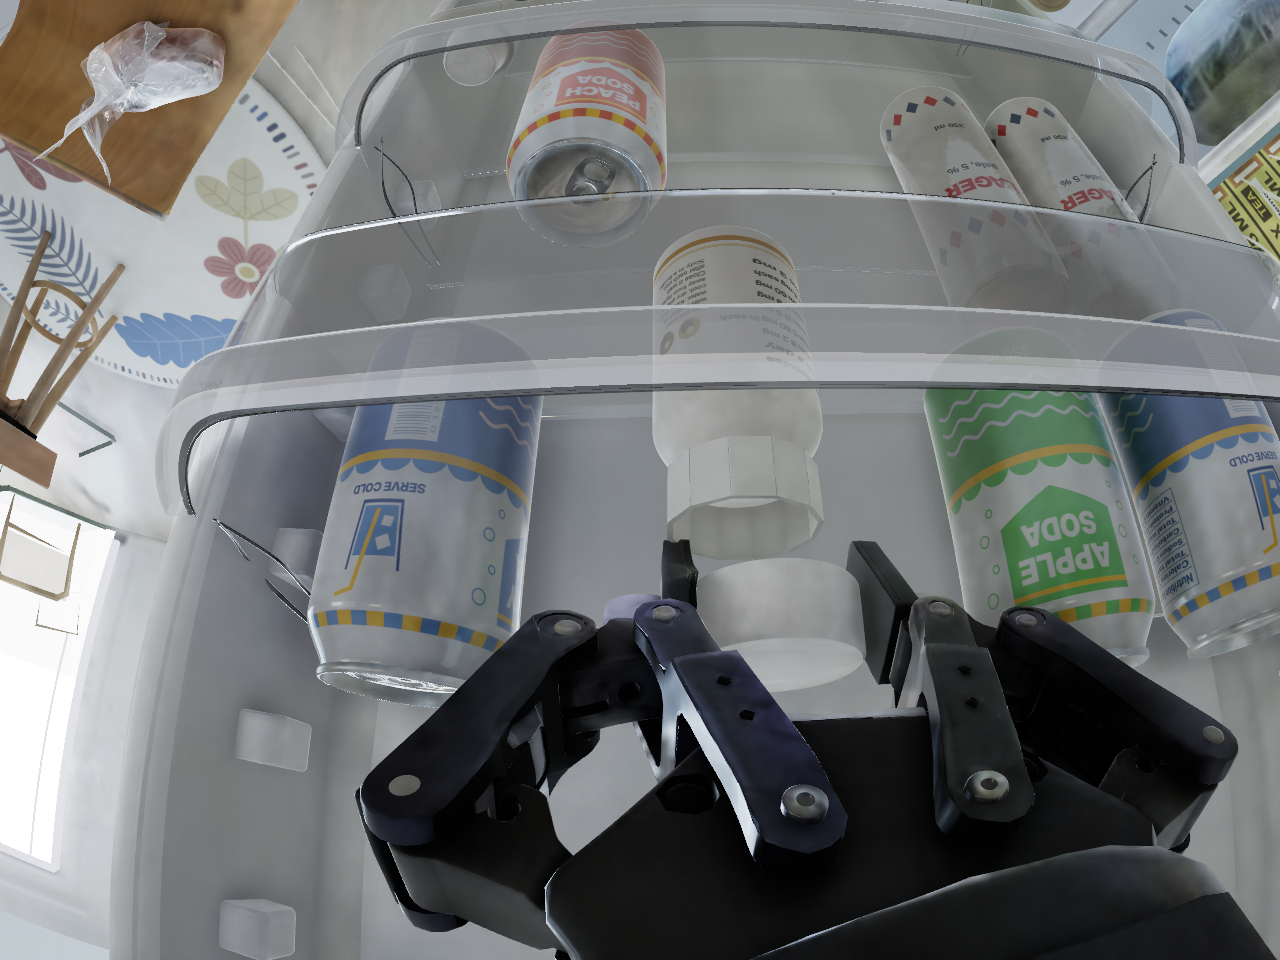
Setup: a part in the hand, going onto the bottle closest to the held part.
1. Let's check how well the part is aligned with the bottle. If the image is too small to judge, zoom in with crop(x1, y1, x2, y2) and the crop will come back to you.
crop(580, 400, 910, 730)
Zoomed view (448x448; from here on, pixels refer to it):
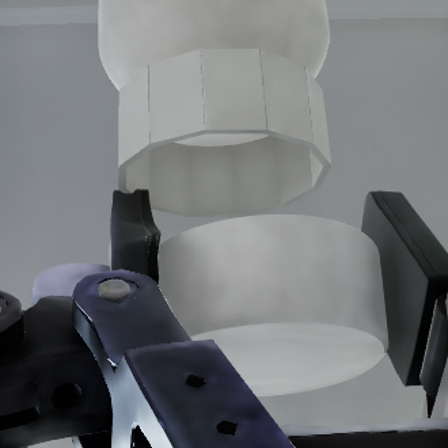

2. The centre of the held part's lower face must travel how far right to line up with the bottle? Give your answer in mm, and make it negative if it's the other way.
-5.8

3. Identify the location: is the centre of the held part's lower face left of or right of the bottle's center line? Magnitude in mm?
5.8 mm right

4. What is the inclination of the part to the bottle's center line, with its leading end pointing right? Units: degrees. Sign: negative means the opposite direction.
-1

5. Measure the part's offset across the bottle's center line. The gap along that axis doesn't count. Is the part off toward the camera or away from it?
away

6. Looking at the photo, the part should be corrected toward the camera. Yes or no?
Yes

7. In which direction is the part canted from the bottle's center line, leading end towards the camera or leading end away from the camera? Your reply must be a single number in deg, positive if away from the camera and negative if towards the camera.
6

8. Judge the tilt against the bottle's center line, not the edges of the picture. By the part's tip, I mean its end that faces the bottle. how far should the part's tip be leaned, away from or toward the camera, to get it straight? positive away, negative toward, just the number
-6°

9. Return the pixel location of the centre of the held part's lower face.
[260, 268]

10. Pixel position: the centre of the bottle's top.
[223, 178]

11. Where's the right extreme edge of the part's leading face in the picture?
[378, 259]

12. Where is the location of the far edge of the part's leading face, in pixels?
[260, 312]

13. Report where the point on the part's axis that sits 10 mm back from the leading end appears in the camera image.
[263, 319]

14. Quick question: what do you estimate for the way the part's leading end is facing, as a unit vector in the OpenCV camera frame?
[0.03, -0.82, 0.57]

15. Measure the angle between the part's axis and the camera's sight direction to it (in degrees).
66

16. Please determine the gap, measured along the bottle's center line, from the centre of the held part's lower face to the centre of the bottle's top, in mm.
12.6

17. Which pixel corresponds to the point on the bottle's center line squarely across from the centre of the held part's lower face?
[226, 246]

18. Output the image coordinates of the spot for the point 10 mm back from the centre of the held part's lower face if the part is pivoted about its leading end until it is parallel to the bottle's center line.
[262, 321]

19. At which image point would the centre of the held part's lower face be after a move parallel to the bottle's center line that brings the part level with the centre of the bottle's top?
[256, 205]

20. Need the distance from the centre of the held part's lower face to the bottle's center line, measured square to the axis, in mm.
14.9
